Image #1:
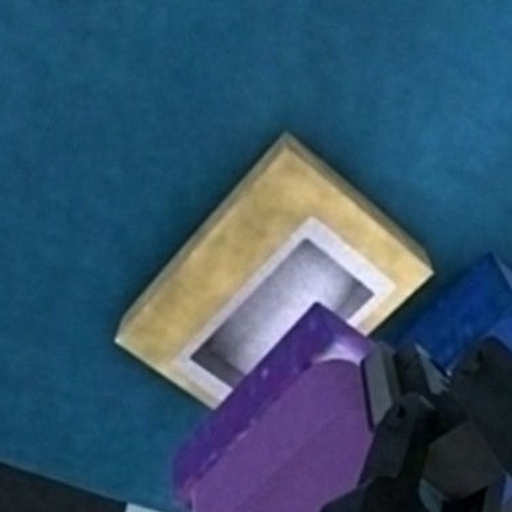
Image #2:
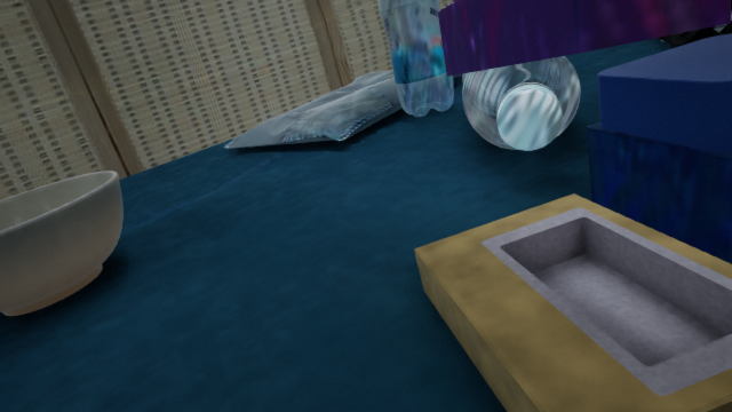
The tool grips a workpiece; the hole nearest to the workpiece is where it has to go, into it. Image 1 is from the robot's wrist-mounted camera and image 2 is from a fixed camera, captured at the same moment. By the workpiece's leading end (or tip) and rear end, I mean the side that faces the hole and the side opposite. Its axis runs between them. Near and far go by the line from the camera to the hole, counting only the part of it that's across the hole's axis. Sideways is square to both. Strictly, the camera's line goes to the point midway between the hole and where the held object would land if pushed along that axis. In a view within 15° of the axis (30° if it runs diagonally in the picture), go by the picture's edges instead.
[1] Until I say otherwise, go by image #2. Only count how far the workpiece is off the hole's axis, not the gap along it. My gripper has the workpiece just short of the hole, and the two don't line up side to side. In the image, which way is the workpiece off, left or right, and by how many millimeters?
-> Left, 8.2 mm
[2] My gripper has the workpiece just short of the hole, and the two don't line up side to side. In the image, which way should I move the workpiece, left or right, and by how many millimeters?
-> Right, 8.2 mm
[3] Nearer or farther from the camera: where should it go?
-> nearer
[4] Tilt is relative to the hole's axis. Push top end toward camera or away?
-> toward
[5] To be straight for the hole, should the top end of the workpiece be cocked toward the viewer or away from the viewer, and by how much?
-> Toward the viewer, 8.2°
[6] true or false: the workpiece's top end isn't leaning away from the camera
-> false
